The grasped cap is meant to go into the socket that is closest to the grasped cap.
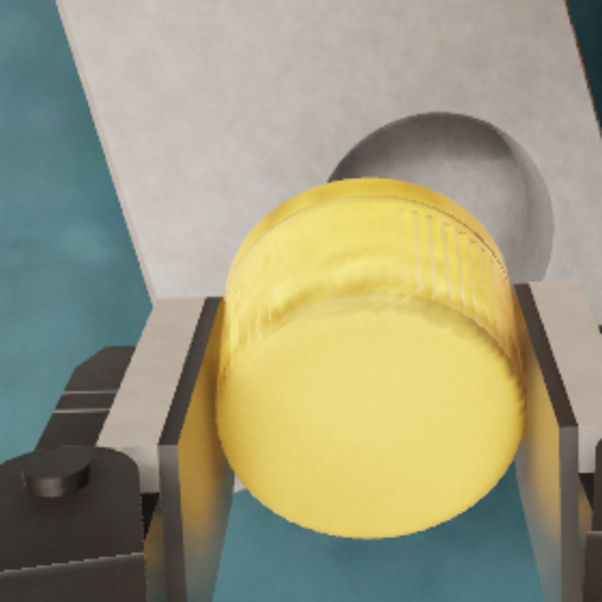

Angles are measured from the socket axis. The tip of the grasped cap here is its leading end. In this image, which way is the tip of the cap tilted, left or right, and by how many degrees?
Right, 10 degrees
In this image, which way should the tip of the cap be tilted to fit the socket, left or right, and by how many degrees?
Left, 10 degrees
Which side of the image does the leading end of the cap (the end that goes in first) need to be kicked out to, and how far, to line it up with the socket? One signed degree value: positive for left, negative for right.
10°
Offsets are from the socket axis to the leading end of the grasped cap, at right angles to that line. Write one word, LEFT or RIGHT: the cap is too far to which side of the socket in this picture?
LEFT
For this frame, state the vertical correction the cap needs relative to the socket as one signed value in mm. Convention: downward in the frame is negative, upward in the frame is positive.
-2.5 mm
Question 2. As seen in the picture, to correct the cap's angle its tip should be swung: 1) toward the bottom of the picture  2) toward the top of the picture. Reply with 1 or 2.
1
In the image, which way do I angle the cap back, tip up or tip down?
Tip down
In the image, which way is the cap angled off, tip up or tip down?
Tip up
